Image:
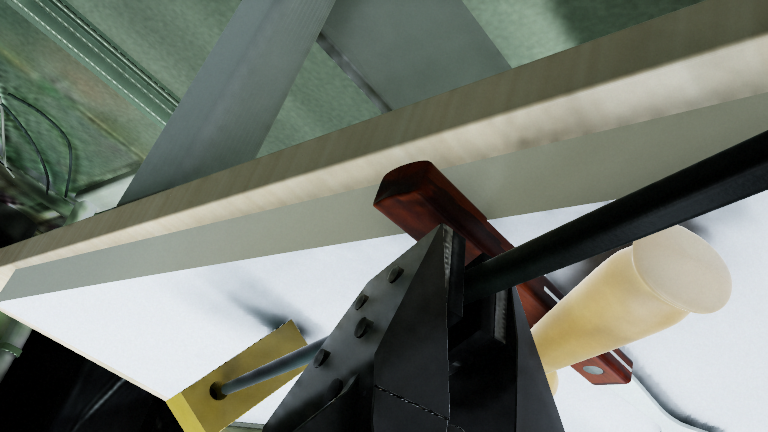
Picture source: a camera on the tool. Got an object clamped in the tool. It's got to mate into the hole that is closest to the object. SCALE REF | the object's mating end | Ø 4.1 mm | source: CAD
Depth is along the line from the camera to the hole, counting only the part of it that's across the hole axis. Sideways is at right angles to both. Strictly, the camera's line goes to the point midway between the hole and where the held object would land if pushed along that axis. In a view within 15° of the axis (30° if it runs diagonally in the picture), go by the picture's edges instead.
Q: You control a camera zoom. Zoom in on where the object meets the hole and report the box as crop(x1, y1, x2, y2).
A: crop(180, 330, 280, 430)
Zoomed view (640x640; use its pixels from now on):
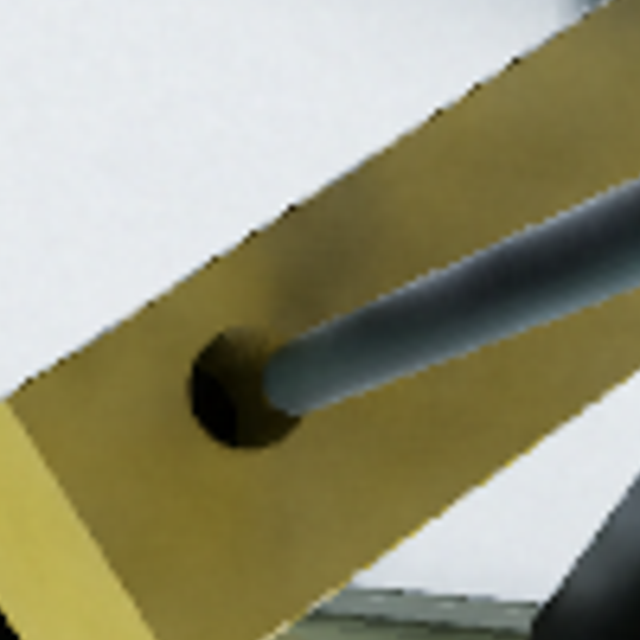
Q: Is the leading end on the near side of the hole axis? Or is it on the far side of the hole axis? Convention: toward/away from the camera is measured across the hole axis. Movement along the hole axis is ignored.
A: far side
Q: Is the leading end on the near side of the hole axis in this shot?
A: no
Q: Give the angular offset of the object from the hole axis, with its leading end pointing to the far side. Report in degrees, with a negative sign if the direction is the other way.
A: -4
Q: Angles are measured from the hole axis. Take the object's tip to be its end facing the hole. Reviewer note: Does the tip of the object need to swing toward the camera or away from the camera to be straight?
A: The tip needs to swing 4° away from the camera.
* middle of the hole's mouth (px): (249, 387)
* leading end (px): (290, 380)
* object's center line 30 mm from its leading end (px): (511, 286)
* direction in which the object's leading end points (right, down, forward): [-0.53, 0.34, 0.78]
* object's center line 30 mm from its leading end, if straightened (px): (467, 287)
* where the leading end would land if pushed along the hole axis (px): (289, 380)
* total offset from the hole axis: 2.2 mm
